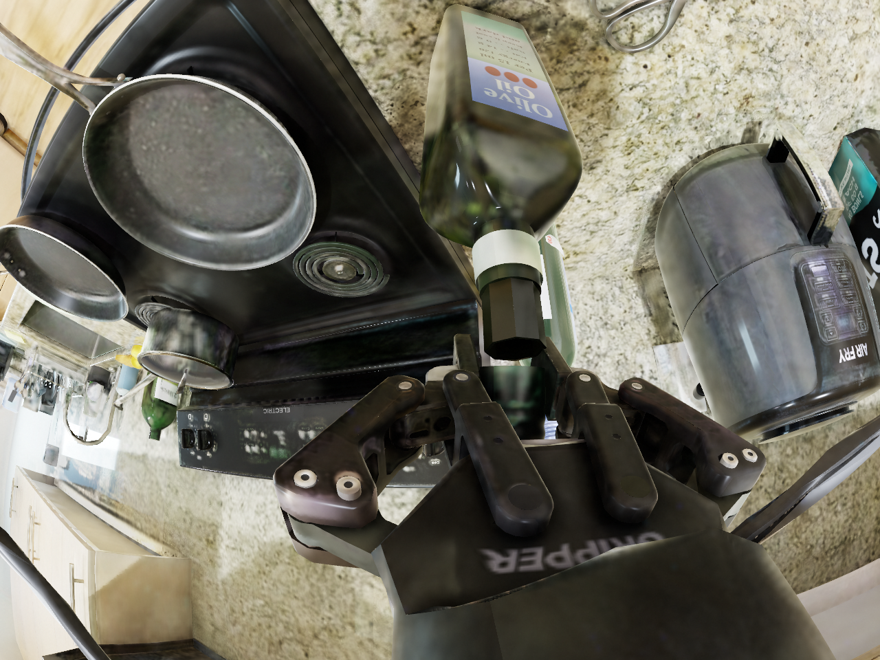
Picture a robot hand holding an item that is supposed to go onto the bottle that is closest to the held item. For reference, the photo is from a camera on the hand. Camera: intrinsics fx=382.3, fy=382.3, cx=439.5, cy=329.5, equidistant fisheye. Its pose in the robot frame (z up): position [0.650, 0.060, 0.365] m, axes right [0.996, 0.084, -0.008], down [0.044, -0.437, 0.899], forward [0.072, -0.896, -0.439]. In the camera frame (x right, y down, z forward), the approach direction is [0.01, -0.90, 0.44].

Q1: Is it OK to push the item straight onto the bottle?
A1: No. Swing the item's rear end 4° right and 14° to the near side, pivoting on its leading end. Shift the item 4 mm right and 4 mm to the near side. Then guide it straight on.
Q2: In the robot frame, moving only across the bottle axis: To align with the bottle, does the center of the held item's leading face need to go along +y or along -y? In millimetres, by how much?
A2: 5 mm +y
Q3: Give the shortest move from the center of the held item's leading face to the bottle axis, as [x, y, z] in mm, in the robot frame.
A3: [2.4, 4.5, 0.0]
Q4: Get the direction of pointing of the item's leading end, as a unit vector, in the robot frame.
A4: [0.00, 0.25, -0.97]
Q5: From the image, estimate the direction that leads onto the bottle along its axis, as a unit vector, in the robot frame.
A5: [0.00, 0.00, -1.00]
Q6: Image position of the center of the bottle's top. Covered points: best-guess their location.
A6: (515, 349)
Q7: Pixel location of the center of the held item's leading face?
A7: (507, 369)
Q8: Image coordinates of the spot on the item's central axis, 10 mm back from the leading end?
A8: (507, 394)
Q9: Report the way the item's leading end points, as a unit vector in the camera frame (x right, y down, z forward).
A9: [0.03, -0.98, 0.20]
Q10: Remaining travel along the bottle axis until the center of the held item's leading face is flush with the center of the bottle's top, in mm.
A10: 7 mm
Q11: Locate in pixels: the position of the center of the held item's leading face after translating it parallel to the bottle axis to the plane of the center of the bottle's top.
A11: (506, 353)
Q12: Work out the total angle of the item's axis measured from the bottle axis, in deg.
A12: 15
